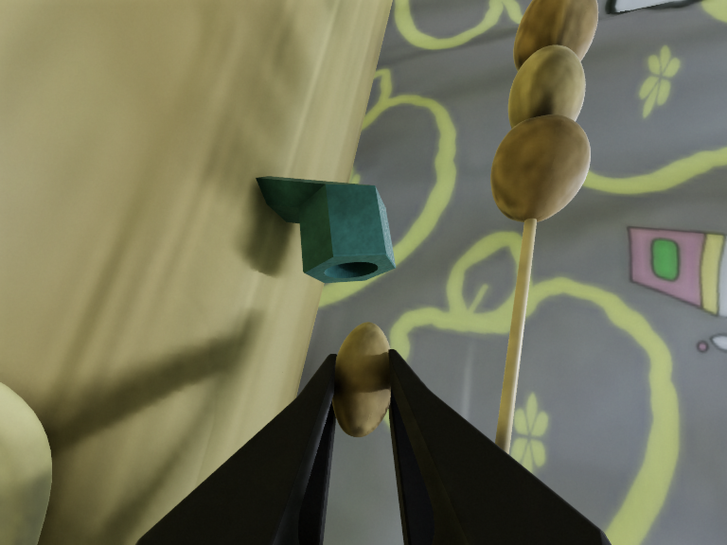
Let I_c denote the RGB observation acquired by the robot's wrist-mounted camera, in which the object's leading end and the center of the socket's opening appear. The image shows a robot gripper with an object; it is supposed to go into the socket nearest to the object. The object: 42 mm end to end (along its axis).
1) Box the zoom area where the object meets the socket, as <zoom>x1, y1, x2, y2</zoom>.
<zoom>220, 190, 520, 490</zoom>
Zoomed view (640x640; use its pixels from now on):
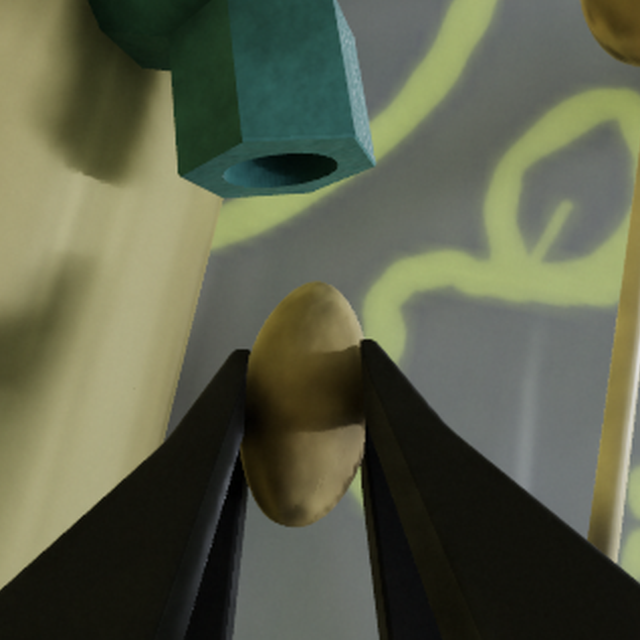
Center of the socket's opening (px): (281, 171)
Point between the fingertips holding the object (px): (303, 370)
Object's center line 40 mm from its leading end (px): (294, 510)
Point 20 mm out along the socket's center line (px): (293, 269)
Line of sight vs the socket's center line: 72 degrees
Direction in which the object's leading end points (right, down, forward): [0.12, -0.80, 0.59]

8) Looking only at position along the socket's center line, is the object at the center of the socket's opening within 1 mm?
No
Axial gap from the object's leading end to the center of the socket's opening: 22.9 mm
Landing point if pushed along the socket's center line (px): (305, 175)

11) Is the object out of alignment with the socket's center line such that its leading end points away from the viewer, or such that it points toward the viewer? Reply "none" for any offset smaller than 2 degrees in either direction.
Away

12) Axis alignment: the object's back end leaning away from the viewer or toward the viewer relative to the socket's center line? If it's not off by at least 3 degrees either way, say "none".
Toward

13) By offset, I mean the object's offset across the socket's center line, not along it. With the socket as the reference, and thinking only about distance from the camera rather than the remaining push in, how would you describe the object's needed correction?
Closer to the camera

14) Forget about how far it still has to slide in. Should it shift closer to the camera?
Yes

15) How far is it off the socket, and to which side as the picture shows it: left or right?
4.8 mm to the right
